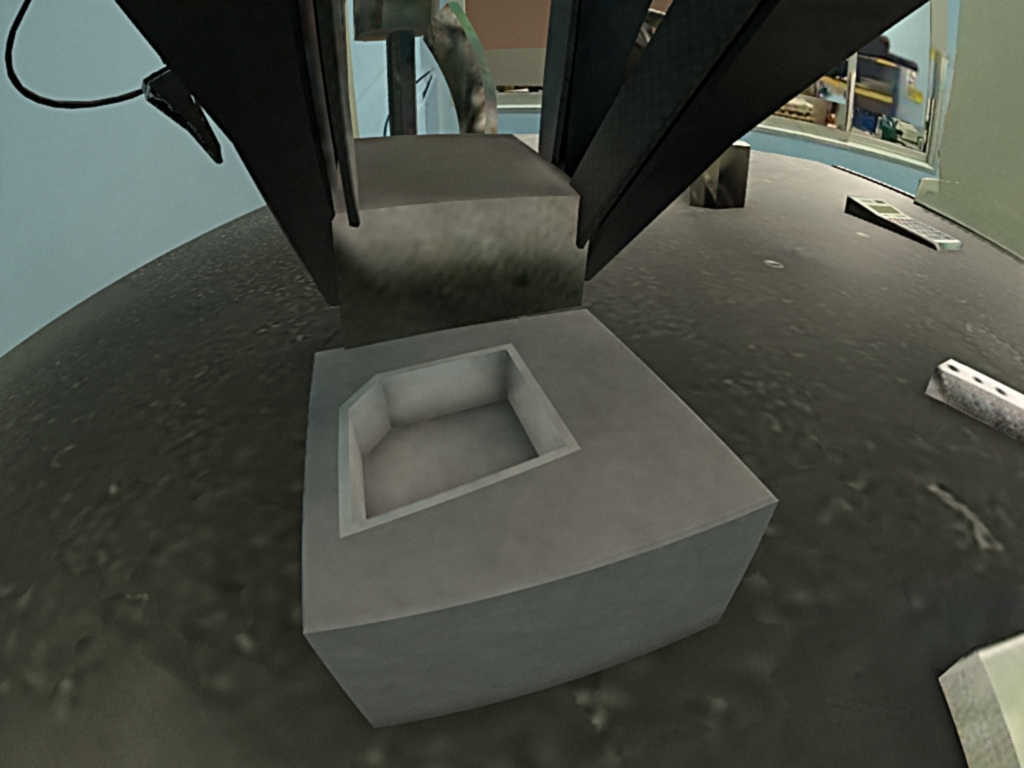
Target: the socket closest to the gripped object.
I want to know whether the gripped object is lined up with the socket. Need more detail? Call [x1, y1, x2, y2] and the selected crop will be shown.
[240, 130, 800, 690]
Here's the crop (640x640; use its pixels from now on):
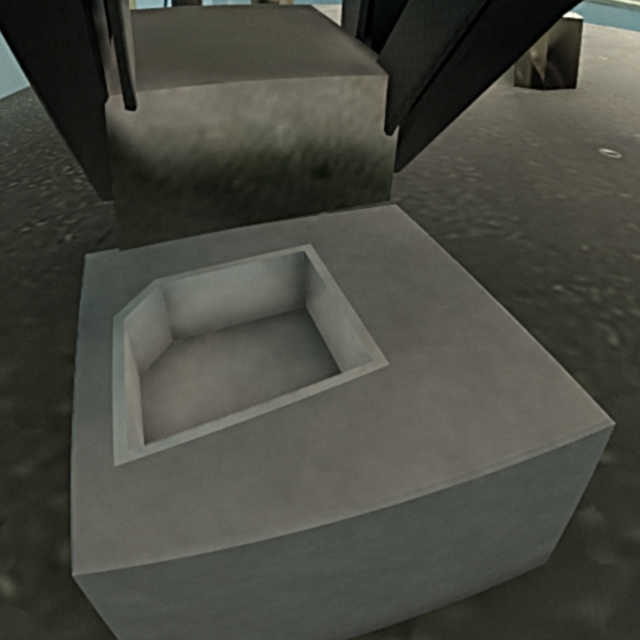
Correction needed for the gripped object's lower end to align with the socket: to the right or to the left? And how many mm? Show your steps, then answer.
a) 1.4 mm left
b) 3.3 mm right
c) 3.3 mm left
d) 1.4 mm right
Lower end at (240, 171), socket at (233, 329)
Gap along the axis ≈ 25.9 mm
Pushed straight in, it lands at (254, 326)
Its miss has a component of 21.0 px to the right
Scale that way ≈ 6.29 px/mm
Offset = 21.0 / 6.29 = 3.3 mm
Final answer: c
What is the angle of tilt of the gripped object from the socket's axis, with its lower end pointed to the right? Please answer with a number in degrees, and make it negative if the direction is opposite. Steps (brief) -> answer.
Lower end at (240, 171)
20 mm back along its center line: (242, 25)
If it were straight, that would be at (229, 25)
The difference has a component of 12.3 px to the right
At about 8.0 px/mm, that's 12.3 / 8.0 = 1.5 mm
Its top leans asin(1.5 / 20) = 4° that way, so its lower end points to the left
Final answer: -4
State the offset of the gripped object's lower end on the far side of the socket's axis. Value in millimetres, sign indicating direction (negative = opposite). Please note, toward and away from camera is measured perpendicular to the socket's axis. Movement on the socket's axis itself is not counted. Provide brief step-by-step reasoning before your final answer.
Lower end at (240, 171), socket at (233, 329)
Gap along the axis ≈ 25.9 mm
Pushed straight in, it lands at (254, 326)
Its miss has a component of 1.5 px further from the camera
Scale that way ≈ 3.69 px/mm
Offset = 1.5 / 3.69 = 0.4 mm
Final answer: 0.4
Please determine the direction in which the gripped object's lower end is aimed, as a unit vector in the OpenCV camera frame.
[-0.05, 0.84, 0.53]
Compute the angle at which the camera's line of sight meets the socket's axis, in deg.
54
